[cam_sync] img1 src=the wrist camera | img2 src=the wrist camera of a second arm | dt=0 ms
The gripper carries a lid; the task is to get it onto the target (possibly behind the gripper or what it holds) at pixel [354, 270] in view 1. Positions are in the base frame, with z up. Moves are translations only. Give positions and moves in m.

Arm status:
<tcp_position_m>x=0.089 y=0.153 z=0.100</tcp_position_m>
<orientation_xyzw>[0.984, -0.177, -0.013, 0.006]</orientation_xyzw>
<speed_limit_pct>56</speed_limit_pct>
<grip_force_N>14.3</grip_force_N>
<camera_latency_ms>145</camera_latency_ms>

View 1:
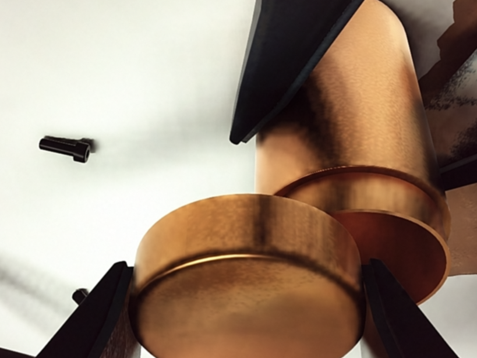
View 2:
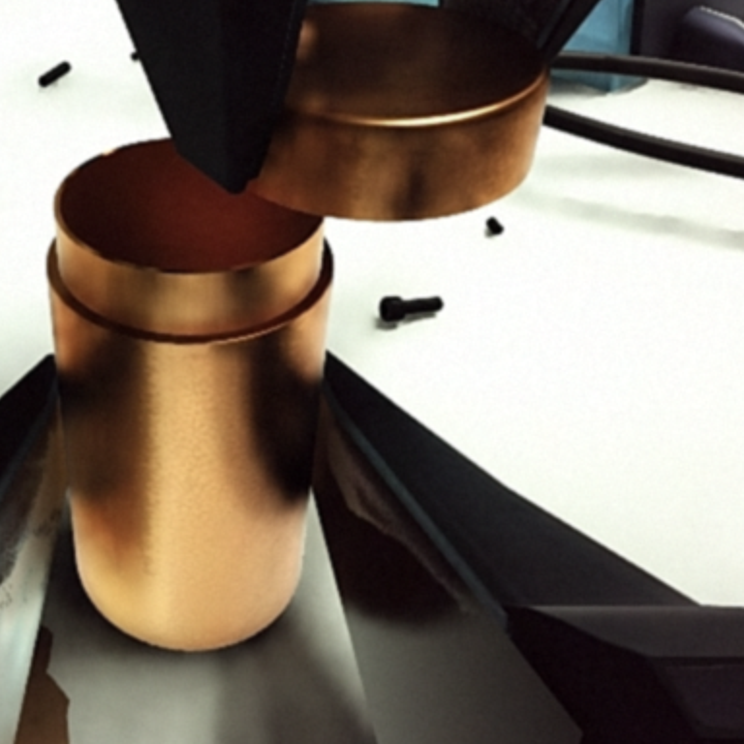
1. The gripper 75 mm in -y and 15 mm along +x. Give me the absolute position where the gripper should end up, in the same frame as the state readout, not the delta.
x=0.104 y=0.078 z=0.100
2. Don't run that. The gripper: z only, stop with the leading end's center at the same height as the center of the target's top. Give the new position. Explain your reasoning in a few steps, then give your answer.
Now at x=0.089 y=0.153 z=0.100
Move by x=0.000 y=0.000 z=-0.006
x: 0.089 + 0.000 = 0.089
y: 0.153 + 0.000 = 0.153
z: 0.100 - 0.006 = 0.094
So: x=0.089 y=0.153 z=0.094
